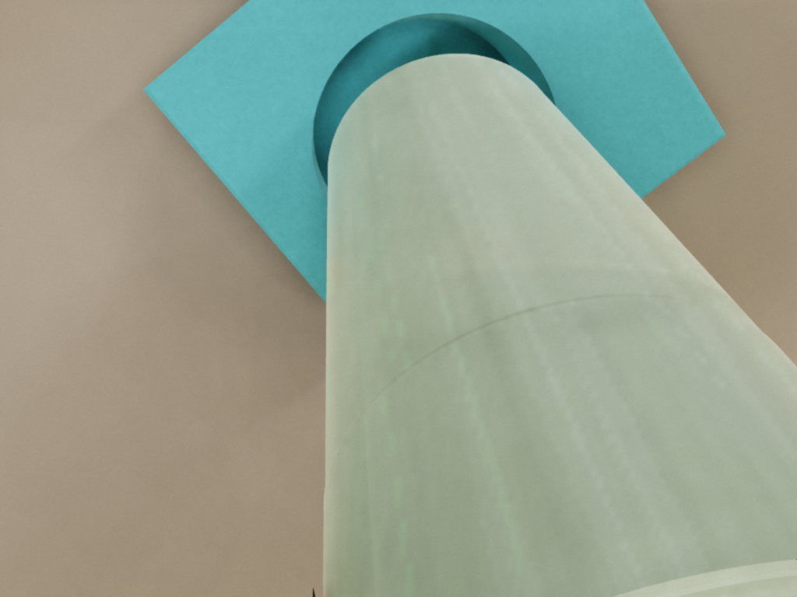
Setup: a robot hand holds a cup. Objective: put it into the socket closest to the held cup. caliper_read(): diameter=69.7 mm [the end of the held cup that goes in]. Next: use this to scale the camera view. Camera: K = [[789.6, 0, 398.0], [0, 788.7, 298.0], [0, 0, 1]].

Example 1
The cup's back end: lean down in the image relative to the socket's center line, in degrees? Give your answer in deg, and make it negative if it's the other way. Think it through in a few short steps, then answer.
Leading end at (444, 164)
50 mm back along its center line: (484, 270)
If it were straight, that would be at (478, 193)
The difference has a component of 80.7 px down in the image
At about 4.39 px/mm, that's 80.7 / 4.39 = 18.4 mm
Its back end leans asin(18.4 / 50) = 22° that way, so its leading end points up in the image
Answer: 22
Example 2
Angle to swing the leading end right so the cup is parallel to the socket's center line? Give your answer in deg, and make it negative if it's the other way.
3
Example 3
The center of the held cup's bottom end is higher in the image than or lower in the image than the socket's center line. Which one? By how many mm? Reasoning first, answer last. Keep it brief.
Leading end at (444, 164), socket at (437, 145)
Gap along the axis ≈ 12.1 mm
Pushed straight in, it lands at (438, 159)
Its miss has a component of 14.1 px down in the image
Scale that way ≈ 3.46 px/mm
Offset = 14.1 / 3.46 = 4.1 mm
Answer: lower, 4.1 mm
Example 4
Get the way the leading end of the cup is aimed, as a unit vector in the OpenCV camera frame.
[-0.14, -0.62, 0.77]
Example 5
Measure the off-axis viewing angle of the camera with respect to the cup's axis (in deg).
31 deg
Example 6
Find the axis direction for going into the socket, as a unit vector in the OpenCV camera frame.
[-0.09, -0.29, 0.95]
